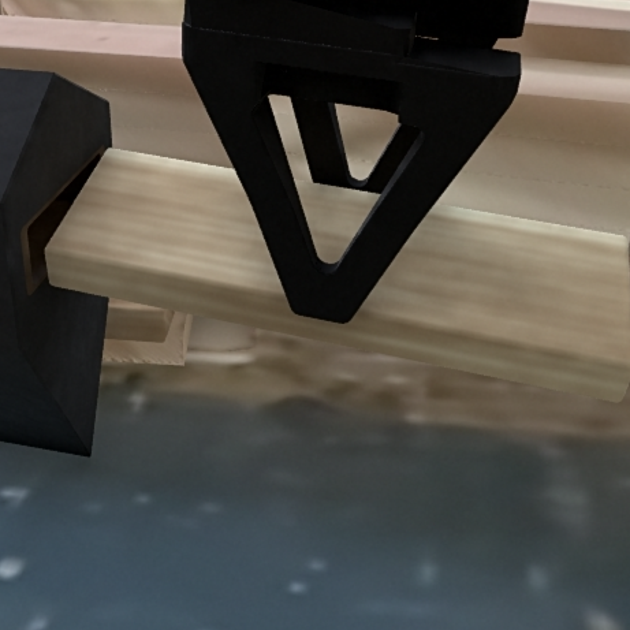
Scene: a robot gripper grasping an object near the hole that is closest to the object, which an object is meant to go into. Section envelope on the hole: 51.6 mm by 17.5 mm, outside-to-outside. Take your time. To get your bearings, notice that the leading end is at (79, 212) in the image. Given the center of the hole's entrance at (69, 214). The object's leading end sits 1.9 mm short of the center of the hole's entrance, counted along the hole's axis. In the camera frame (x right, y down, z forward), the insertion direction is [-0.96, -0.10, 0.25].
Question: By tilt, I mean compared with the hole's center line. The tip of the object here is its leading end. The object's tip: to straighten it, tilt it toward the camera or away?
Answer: Away, by 1.8°.
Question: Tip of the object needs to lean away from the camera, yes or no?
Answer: Yes
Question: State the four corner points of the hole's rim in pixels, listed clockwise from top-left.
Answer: (100, 151), (104, 203), (33, 287), (26, 228)
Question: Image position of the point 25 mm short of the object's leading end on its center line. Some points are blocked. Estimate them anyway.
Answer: (162, 228)
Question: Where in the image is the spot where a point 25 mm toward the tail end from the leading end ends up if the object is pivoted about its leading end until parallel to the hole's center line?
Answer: (162, 222)
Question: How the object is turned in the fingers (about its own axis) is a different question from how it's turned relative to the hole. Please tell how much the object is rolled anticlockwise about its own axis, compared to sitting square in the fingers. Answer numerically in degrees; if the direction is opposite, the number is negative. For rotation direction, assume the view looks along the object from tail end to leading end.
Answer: 14.6
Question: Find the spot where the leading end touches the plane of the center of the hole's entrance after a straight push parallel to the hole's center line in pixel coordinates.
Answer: (72, 212)
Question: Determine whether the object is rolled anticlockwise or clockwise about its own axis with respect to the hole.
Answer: Anticlockwise
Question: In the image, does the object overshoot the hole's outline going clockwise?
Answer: No.
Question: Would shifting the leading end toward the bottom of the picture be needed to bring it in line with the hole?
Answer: Yes
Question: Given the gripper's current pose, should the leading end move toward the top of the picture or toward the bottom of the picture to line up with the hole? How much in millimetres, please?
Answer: 1 mm down
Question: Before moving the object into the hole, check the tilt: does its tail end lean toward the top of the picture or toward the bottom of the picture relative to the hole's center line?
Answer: Down
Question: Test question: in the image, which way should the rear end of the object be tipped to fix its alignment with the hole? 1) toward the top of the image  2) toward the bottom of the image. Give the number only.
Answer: 1
